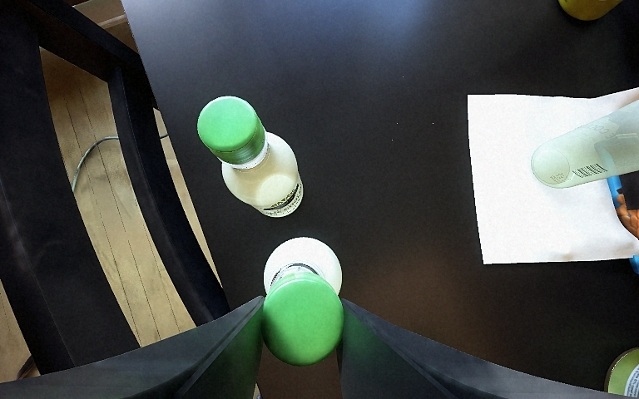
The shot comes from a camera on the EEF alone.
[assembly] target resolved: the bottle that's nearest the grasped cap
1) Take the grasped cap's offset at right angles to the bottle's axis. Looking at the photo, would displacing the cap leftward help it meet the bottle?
Yes

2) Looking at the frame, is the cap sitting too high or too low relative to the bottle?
Too low

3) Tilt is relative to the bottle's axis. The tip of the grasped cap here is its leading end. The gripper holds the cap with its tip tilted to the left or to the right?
The tip is tilted to the left.
